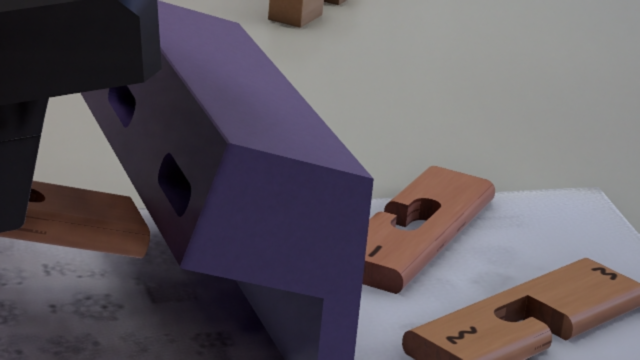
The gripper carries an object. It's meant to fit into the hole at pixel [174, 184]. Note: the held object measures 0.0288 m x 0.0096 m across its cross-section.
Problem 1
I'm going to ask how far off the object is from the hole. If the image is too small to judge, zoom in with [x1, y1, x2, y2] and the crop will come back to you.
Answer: [0, 120, 220, 340]
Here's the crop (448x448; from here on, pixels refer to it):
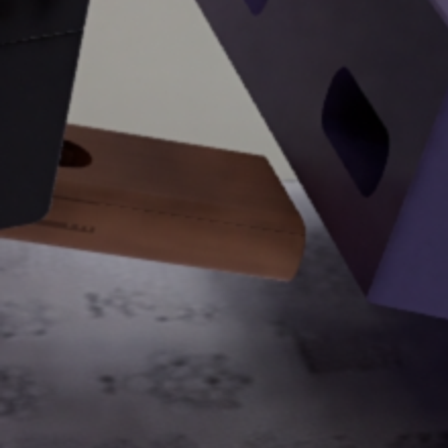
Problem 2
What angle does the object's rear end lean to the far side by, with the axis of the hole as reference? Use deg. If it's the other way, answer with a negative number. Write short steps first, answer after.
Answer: If it were straight, the object would be seen about 69° from end-on
It's seen about 70° from end-on
Its rear end leans 70 - 69 = 1° to the far side, so its leading end points to the near side
Answer: 1
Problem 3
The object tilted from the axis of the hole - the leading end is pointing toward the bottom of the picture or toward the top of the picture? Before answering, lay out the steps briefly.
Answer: Leading end at (275, 217)
20 mm back along its center line: (144, 196)
If it were straight, that would be at (146, 189)
The difference has a component of 7.7 px toward the bottom of the picture
At about 7.02 px/mm, that's 7.7 / 7.02 = 1.1 mm
Its rear end leans asin(1.1 / 20) = 3° that way, so its leading end points toward the top of the picture
Answer: up
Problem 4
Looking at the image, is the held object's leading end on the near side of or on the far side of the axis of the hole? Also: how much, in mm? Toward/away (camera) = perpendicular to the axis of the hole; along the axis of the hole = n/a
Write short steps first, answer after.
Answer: Leading end at (275, 217), hole at (354, 130)
Gap along the axis ≈ 1.5 mm
Pushed straight in, it lands at (284, 219)
Its miss has a component of 48.4 px to the far side
Scale that way ≈ 2.53 px/mm
Offset = 48.4 / 2.53 = 19.1 mm
Answer: far side, 19.1 mm
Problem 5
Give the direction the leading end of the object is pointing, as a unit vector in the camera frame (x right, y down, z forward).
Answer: [0.89, 0.16, 0.44]
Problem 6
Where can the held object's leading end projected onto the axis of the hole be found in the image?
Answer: (345, 128)
